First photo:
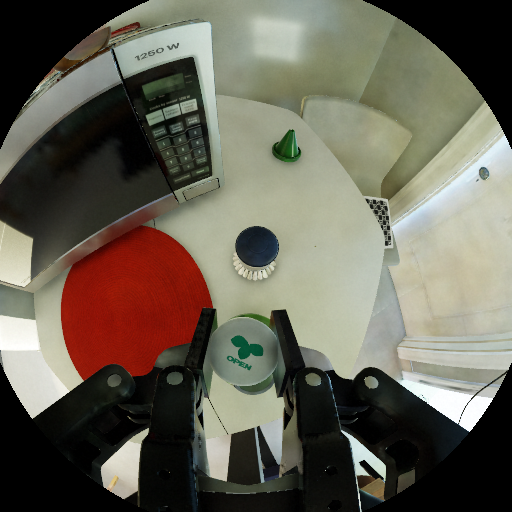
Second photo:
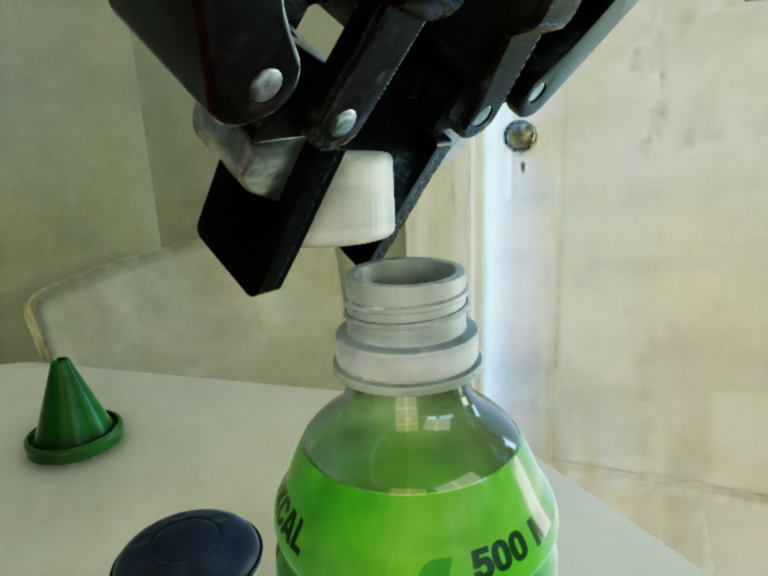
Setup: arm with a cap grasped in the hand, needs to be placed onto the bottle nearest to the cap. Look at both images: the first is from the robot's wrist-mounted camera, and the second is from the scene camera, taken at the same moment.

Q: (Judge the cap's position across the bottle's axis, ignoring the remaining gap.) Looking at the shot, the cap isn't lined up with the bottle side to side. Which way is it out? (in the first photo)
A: Left
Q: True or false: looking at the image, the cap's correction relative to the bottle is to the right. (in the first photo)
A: True
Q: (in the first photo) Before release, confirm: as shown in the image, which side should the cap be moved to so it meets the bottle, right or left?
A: Right
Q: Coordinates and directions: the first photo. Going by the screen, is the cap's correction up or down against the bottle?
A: The correction is down on the screen.
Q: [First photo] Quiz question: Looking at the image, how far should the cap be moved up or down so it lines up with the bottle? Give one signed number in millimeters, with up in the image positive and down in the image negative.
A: -17 mm
